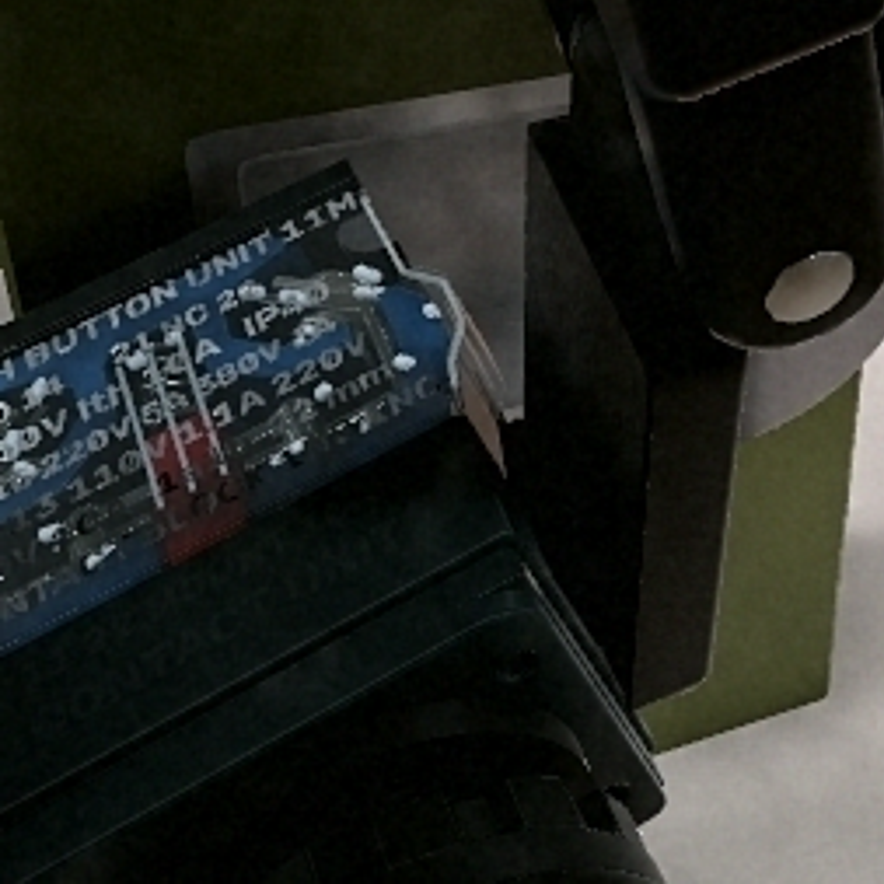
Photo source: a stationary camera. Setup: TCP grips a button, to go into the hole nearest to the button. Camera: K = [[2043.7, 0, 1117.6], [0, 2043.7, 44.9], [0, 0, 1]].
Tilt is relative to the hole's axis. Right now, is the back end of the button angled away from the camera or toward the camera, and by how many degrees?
Away from the camera, 2 degrees
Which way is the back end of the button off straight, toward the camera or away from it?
Away from the camera, by 2°.
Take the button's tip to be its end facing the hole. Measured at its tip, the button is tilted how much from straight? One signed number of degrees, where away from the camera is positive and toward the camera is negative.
-2°
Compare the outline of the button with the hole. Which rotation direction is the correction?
Clockwise
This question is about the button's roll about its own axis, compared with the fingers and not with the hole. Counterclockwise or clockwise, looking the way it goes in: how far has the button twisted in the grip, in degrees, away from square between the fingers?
counterclockwise, 19 degrees
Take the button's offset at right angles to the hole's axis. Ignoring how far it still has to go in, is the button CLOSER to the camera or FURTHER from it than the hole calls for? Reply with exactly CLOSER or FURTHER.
CLOSER
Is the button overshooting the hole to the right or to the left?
left
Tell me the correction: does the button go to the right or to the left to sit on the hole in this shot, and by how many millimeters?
To the right, 21.3 millimeters
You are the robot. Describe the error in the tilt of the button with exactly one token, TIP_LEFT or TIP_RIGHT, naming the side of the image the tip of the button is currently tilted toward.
TIP_LEFT
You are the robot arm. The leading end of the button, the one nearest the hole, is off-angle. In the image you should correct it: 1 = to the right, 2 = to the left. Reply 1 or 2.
1
